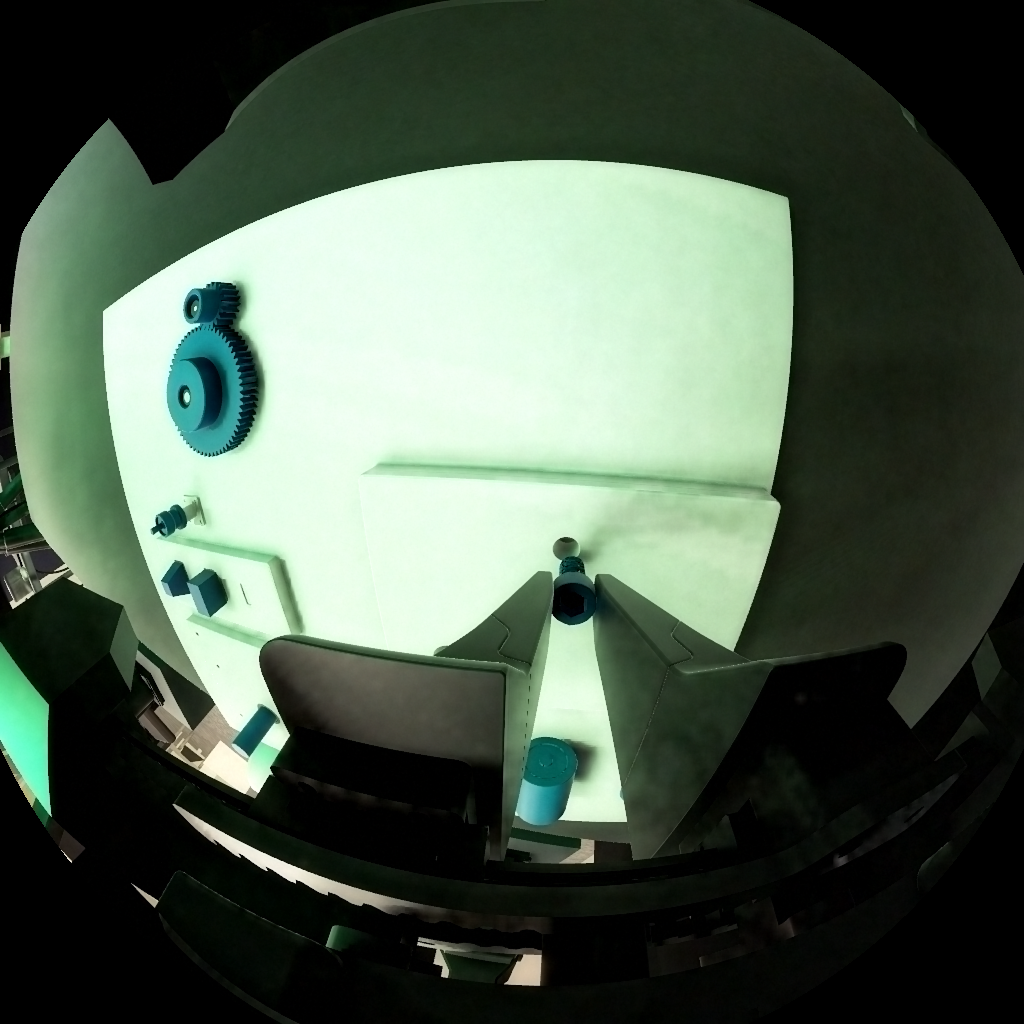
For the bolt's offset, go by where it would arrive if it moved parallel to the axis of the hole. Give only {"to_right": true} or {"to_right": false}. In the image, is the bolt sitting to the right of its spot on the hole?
{"to_right": true}
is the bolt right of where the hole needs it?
yes
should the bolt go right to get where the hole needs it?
no
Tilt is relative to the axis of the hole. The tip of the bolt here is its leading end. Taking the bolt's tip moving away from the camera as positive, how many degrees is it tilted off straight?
9°
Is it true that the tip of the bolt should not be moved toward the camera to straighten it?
No
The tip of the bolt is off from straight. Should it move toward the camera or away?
toward
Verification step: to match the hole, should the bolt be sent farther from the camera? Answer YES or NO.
NO
